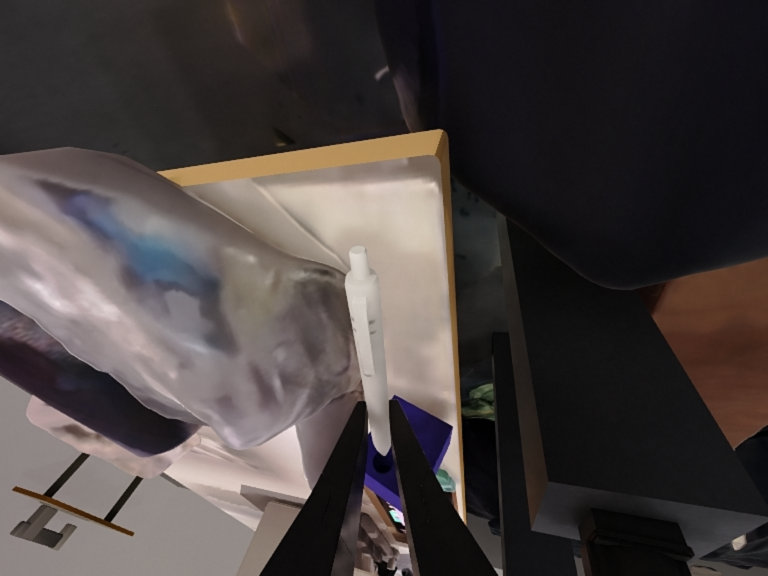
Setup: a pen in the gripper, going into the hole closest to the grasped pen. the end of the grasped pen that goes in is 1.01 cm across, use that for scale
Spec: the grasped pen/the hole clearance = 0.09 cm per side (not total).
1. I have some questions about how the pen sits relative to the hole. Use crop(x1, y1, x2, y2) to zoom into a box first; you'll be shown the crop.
crop(340, 410, 440, 510)
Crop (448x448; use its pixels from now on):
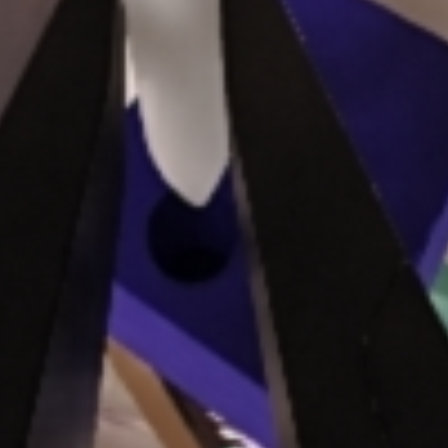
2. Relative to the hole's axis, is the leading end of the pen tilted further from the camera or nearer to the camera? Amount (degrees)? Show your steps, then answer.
If it were straight, the pen would be seen about 21° from end-on
It's seen about 20° from end-on
Its tail end leans 21 - 20 = 1° nearer to the camera, so its leading end points further from the camera
So: Further, 1°
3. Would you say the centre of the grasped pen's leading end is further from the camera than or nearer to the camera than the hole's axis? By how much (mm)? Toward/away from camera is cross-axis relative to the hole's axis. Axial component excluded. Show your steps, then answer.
Leading end at (199, 204), hole at (191, 232)
Gap along the axis ≈ 8.3 mm
Pushed straight in, it lands at (202, 230)
Its miss has a component of 0.6 px further from the camera
Scale that way ≈ 8.15 px/mm
Offset = 0.6 / 8.15 = 0.1 mm
So: Further, 0.1 mm
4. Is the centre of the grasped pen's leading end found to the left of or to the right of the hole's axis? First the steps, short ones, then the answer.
Leading end at (199, 204), hole at (191, 232)
Gap along the axis ≈ 8.3 mm
Pushed straight in, it lands at (202, 230)
Its miss has a component of 11.5 px to the right
Scale that way ≈ 7.61 px/mm
Offset = 11.5 / 7.61 = 1.5 mm
So: Right
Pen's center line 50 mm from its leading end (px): (174, 16)
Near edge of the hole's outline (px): (198, 283)
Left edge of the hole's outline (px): (146, 241)
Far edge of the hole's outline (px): (184, 185)
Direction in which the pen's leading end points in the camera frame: [0.05, 0.75, 0.66]
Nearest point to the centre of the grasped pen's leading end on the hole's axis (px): (187, 207)
